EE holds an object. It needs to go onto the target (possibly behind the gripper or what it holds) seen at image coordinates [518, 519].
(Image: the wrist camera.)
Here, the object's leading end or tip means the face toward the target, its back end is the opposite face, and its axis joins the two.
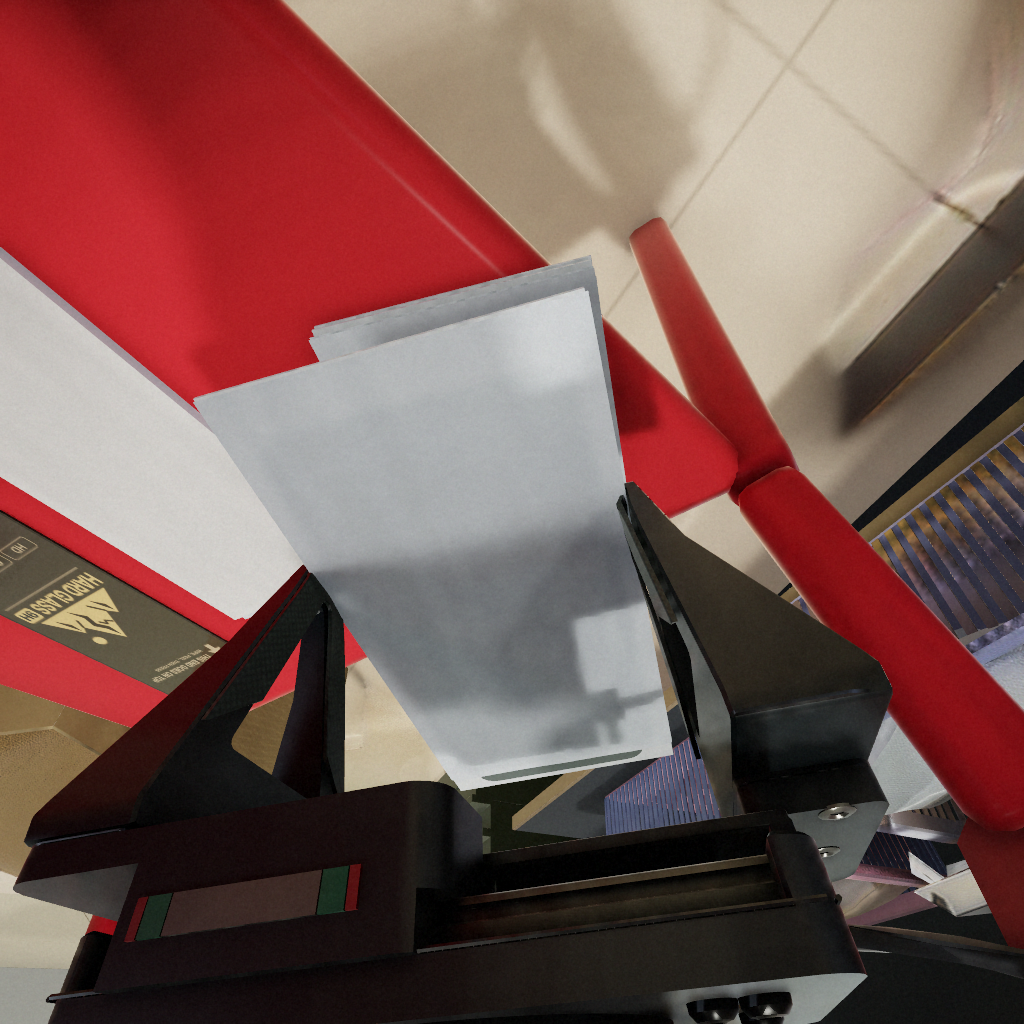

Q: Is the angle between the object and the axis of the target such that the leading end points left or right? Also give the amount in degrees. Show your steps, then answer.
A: Leading end at [501, 625]
10 mm back along its center line: [501, 653]
If it were straight, that would be at [501, 655]
The difference has a component of 0.6 px right
At about 3.59 px/mm, that's 0.6 / 3.59 = 0.2 mm
Its back end leans asin(0.2 / 10) = 1° that way, so its leading end points left
So: 1° left
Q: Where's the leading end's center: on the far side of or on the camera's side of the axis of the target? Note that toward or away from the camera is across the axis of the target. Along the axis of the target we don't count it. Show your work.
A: Leading end at [501, 625], target at [518, 519]
Gap along the axis ≈ 57.7 mm
Pushed straight on, it lands at [499, 492]
Its miss has a component of 27.3 px towards the camera
Scale that way ≈ 1.96 px/mm
Offset = 27.3 / 1.96 = 13.9 mm
So: Camera's side
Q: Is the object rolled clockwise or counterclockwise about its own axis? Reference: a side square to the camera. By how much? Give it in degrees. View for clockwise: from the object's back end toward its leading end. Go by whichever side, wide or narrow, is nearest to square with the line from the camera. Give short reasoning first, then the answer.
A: Across its leading end, its midline runs from [368, 653] to [643, 595]
Square to the camera, that would run from [357, 629] to [642, 620]
So it's rolled about 15° counterclockwise
So: 15° counterclockwise
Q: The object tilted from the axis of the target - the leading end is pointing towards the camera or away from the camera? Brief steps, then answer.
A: If it were straight, the object would be seen about 55° from end-on
It's seen about 49° from end-on
Its back end leans 55 - 49 = 6° towards the camera, so its leading end points away from the camera
So: Away
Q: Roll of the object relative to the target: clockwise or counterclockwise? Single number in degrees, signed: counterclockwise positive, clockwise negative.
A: +1
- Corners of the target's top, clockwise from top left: [306, 340], [595, 267], [649, 629], [475, 657]
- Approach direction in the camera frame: [-0.02, -0.69, 0.72]
